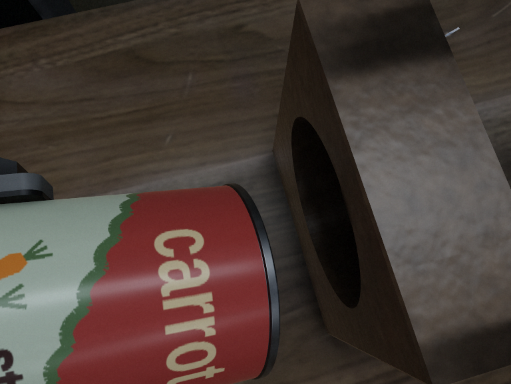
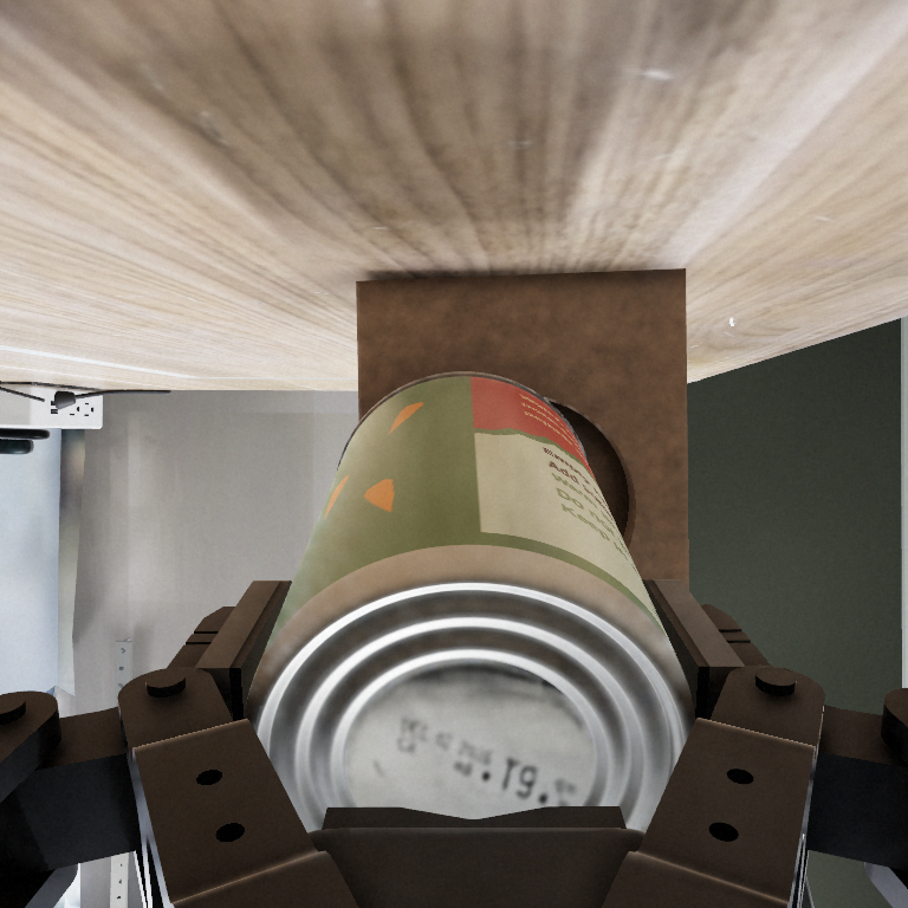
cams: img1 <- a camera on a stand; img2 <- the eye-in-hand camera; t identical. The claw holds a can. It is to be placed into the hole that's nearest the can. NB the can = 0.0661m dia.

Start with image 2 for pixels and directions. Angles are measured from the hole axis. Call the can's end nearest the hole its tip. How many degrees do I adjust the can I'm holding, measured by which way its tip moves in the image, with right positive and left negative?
6°
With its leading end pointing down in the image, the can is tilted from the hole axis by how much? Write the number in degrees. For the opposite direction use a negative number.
-18
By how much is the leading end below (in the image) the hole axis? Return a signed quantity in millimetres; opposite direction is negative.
-6.1
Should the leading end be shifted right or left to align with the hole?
right
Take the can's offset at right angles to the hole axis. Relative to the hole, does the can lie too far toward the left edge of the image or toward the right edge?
It lies too far toward the left edge.
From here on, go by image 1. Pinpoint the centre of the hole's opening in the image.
(320, 211)
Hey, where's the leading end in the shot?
(241, 277)
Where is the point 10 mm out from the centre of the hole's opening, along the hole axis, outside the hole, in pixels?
(293, 219)
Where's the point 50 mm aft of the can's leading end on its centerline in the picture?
(89, 302)
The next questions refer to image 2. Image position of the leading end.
(463, 495)
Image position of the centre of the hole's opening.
(520, 508)
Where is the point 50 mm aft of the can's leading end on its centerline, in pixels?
(465, 590)
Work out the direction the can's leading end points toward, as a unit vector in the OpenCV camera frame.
[0.00, -0.33, 0.94]
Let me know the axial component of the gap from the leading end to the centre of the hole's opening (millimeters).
32.4 mm
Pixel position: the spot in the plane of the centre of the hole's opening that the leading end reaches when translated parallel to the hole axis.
(473, 487)
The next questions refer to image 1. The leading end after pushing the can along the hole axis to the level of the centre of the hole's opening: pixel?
(329, 252)
